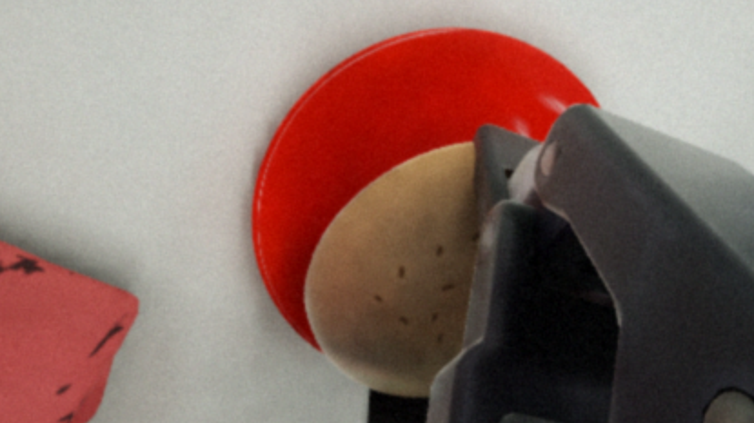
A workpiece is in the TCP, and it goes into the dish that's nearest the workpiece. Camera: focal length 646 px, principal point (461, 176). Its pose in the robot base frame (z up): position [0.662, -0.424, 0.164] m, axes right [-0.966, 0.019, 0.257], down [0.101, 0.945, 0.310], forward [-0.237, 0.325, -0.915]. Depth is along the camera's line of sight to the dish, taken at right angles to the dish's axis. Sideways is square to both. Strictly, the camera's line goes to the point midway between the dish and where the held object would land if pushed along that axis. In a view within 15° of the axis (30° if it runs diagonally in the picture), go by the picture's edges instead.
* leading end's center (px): (446, 256)
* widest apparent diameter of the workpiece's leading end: 281 px
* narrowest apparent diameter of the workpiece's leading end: 186 px
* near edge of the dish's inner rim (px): (363, 81)
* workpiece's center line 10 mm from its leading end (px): (461, 285)
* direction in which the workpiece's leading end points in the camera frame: [-0.37, -0.57, 0.73]
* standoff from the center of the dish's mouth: 16.4 mm
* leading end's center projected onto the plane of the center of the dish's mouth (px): (431, 229)
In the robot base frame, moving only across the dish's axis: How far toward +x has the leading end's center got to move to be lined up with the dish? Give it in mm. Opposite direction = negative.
-3.8
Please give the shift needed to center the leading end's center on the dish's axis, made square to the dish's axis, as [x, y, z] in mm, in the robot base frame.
[-3.8, -1.3, 0.0]
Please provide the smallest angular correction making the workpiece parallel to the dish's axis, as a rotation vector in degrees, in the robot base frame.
[18, 8, 0]
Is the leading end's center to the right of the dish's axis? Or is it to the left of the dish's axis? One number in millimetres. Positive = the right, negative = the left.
-4.0
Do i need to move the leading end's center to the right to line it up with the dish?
yes
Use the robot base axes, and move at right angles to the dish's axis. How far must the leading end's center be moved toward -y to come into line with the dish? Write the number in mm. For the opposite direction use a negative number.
1.3
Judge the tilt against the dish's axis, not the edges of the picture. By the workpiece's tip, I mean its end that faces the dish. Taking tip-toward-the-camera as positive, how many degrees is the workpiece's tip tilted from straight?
20 degrees
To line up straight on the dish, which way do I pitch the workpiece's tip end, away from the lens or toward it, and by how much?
Away from the lens, 20°
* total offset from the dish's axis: 4.0 mm
